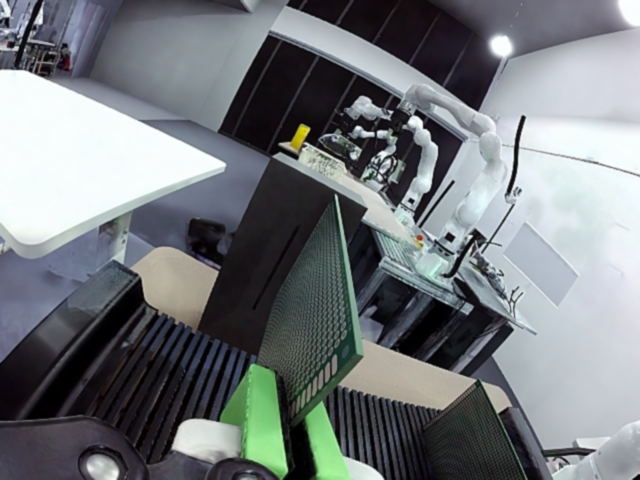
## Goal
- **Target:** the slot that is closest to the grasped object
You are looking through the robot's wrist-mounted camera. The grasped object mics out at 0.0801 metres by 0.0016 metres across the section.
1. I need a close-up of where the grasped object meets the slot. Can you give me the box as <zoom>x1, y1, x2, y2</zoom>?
<zoom>160, 60, 480, 380</zoom>
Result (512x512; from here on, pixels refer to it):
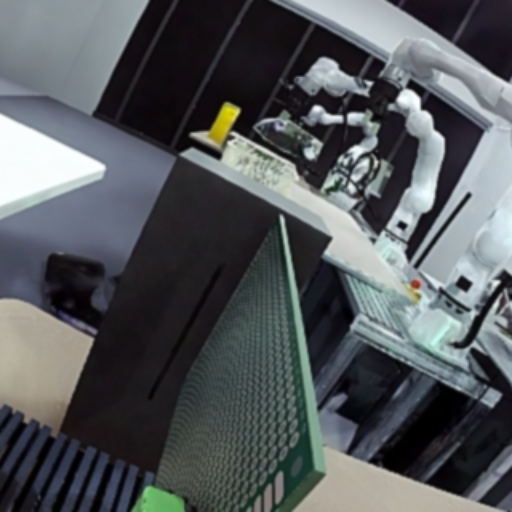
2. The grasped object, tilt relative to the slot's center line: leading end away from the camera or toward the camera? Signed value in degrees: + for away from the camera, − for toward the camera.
0.6
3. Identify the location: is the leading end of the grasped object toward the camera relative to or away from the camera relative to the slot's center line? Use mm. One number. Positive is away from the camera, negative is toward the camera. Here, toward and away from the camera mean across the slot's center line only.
-30.9
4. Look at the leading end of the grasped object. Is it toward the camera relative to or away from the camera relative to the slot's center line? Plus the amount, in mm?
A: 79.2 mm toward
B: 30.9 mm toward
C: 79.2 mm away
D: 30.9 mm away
B
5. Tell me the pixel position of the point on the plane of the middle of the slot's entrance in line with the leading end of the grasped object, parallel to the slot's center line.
[231, 283]
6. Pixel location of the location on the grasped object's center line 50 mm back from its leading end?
[214, 381]
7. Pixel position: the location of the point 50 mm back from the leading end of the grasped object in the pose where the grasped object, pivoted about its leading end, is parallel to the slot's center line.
[216, 383]
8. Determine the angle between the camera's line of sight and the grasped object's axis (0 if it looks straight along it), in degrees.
24.4°
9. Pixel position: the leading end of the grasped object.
[228, 307]
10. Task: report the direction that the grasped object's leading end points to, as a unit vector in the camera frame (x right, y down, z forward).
[0.02, -0.37, 0.93]
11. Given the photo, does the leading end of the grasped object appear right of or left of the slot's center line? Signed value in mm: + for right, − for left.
15.1
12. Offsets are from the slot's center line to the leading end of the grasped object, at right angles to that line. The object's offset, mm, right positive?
15.1 mm
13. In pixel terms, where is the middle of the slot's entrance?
[182, 337]
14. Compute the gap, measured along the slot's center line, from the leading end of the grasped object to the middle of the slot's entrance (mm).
23.6 mm
